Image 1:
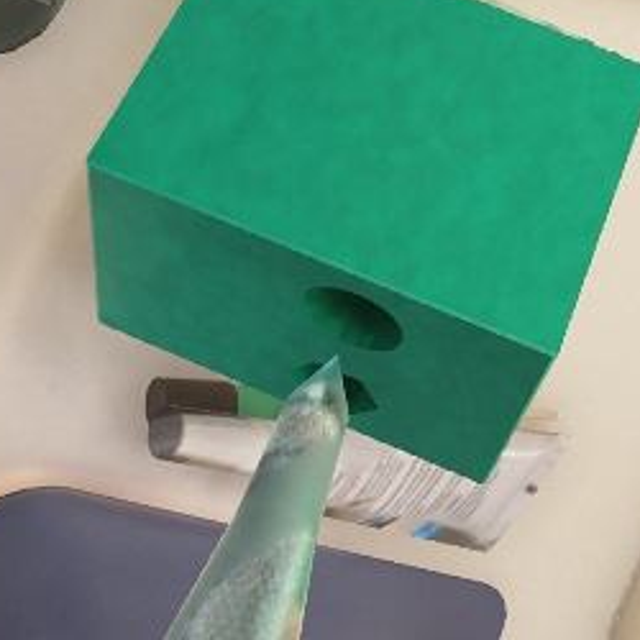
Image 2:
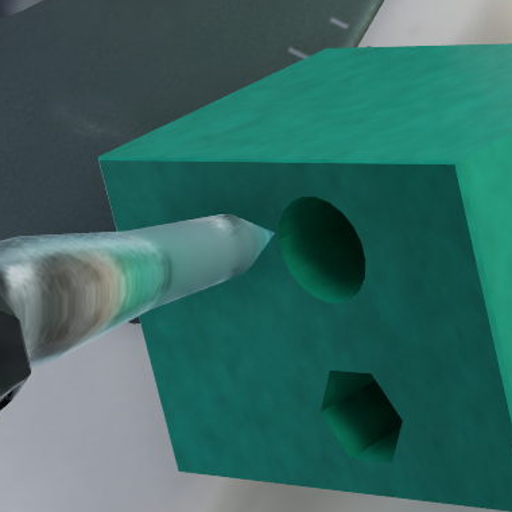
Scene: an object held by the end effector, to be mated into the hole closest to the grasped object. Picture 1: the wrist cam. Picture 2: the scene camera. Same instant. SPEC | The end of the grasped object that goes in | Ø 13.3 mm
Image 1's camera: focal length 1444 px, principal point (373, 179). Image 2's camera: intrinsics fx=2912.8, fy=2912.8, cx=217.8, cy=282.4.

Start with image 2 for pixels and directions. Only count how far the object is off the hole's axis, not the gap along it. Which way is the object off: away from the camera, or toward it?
toward
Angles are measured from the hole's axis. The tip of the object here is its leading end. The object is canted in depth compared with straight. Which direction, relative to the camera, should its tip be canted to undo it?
Toward the camera
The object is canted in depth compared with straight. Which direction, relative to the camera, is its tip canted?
Away from the camera
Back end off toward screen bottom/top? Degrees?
Toward screen top, 8°
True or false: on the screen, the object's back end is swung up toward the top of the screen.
True
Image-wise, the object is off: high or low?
High
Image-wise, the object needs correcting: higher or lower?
Lower
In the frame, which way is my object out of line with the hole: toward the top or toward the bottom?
top
